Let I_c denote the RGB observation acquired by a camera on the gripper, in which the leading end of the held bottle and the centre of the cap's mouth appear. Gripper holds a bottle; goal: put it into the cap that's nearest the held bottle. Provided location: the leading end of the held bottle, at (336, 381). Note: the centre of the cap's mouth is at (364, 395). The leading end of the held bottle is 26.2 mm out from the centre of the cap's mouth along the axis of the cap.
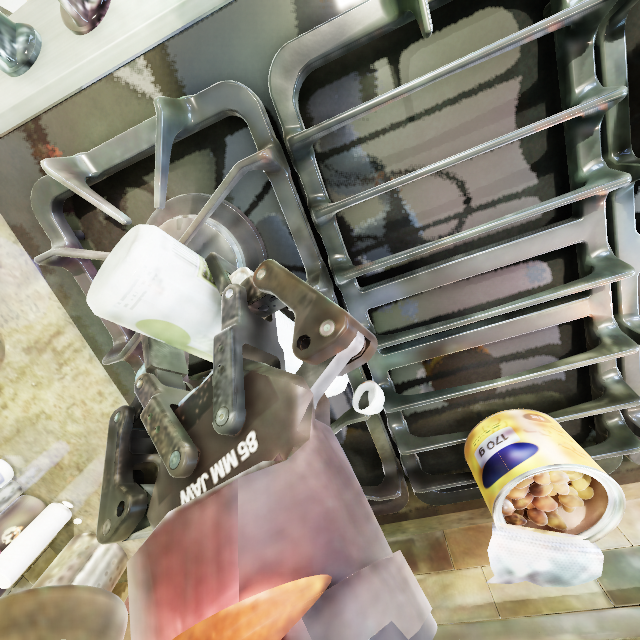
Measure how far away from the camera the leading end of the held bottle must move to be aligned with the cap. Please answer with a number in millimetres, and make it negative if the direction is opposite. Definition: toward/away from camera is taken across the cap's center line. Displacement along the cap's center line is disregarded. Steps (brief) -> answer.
Leading end at (336, 381), cap at (364, 395)
Gap along the axis ≈ 26.2 mm
Pushed straight in, it lands at (356, 393)
Its miss has a component of 7.8 px farther from the camera
Scale that way ≈ 0.66 px/mm
Offset = 7.8 / 0.66 = 11.8 mm
Final answer: -11.8
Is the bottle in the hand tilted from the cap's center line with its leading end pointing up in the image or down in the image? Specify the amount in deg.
Up, 3°
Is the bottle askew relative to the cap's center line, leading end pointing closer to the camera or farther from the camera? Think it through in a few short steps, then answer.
If it were straight, the bottle would be seen about 57° from end-on
It's seen about 39° from end-on
Its rear end leans 57 - 39 = 18° closer to the camera, so its leading end points farther from the camera
Final answer: Farther
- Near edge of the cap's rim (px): (372, 400)
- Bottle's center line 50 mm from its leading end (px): (302, 363)
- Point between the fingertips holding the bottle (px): (190, 293)
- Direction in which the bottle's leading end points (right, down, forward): [0.60, 0.43, 0.68]
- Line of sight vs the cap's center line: 52°
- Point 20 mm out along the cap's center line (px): (349, 386)
